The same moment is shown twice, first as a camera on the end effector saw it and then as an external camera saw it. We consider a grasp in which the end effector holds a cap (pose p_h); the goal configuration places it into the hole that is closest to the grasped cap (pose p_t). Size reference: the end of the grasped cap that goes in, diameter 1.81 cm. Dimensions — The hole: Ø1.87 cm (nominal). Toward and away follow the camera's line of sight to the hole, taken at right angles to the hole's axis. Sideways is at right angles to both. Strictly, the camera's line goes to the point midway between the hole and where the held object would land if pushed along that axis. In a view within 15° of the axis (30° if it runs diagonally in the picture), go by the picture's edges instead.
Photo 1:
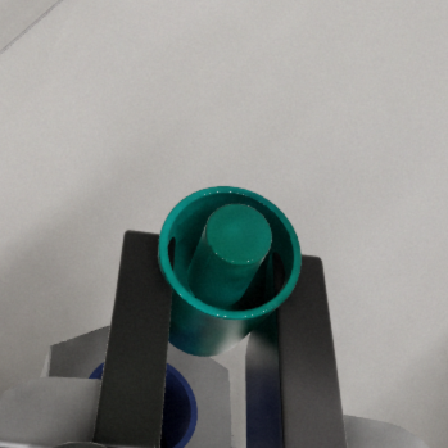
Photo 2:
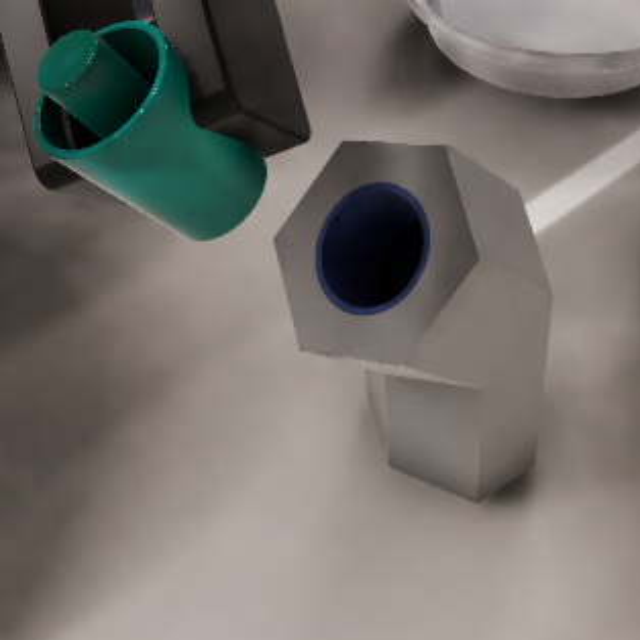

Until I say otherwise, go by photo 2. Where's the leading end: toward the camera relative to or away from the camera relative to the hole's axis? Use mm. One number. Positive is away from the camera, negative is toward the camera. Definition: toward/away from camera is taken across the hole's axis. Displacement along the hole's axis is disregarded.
+1.6
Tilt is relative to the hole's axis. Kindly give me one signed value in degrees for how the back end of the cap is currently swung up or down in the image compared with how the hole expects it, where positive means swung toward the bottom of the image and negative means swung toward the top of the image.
-14°
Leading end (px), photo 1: [202, 309]
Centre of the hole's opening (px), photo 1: [140, 405]
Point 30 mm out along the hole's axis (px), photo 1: [185, 315]
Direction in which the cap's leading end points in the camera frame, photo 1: [-0.16, 0.48, 0.86]
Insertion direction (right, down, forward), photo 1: [-0.27, 0.65, 0.71]
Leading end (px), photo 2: [219, 191]
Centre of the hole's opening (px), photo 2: [371, 248]
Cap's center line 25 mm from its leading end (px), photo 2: [84, 75]
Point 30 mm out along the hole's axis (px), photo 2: [244, 193]
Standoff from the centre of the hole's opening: 32.8 mm
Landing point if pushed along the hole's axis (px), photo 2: [360, 251]
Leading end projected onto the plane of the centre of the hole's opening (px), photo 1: [150, 408]
